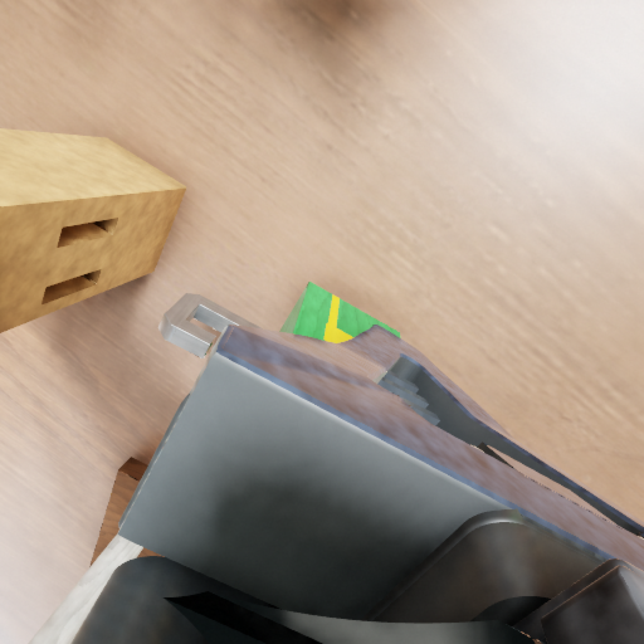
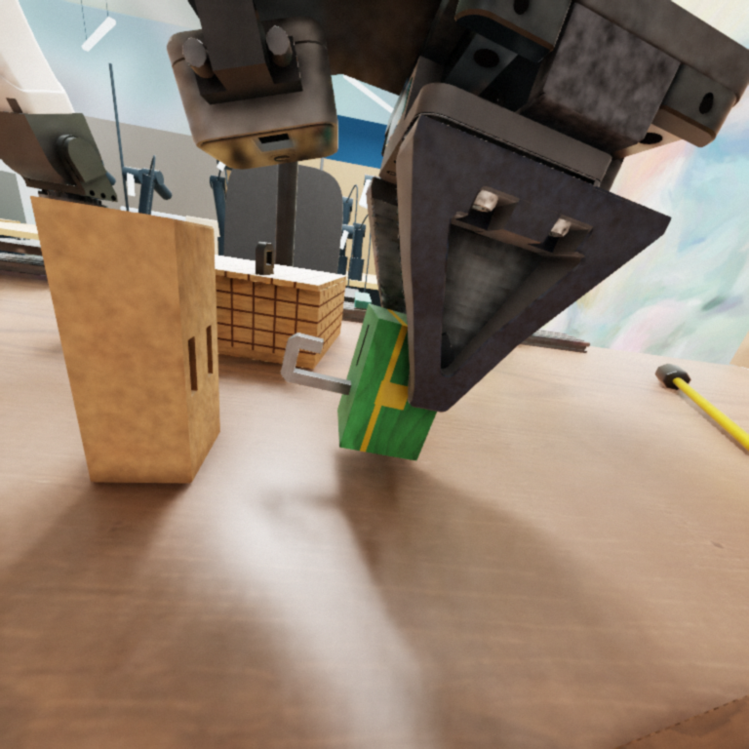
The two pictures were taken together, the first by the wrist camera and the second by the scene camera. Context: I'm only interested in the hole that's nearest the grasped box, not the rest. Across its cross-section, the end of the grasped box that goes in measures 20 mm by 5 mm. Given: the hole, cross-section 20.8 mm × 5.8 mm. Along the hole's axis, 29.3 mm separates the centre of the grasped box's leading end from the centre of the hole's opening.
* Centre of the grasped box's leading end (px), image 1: x=172, y=309
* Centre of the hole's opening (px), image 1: x=90, y=231
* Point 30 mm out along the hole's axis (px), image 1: x=187, y=291
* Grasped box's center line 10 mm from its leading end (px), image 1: x=207, y=327
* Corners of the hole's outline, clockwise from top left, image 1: x=62, y=227, x=118, y=217, x=113, y=235, x=56, y=248
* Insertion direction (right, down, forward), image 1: [-0.85, -0.52, 0.00]
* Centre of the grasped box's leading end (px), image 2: x=284, y=355
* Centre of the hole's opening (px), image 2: x=209, y=351
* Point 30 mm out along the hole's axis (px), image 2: x=287, y=358
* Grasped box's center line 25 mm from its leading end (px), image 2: x=345, y=370
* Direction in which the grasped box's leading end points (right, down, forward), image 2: [-0.95, -0.23, -0.23]
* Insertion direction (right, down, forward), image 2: [-0.98, -0.08, -0.19]
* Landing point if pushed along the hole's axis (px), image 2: x=204, y=348
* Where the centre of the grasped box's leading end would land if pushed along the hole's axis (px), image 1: x=76, y=250
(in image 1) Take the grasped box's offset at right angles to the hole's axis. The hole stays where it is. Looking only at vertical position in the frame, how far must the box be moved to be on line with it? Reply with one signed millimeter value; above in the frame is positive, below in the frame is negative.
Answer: +6.0 mm
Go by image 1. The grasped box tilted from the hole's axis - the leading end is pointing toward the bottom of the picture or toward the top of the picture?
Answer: Down
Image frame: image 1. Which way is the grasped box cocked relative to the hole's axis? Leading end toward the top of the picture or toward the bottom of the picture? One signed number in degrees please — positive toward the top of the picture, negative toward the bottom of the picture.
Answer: -4
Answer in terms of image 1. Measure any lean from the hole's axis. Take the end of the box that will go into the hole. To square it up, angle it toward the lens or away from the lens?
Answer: Away from the lens
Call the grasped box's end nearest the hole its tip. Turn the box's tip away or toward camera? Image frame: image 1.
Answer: away
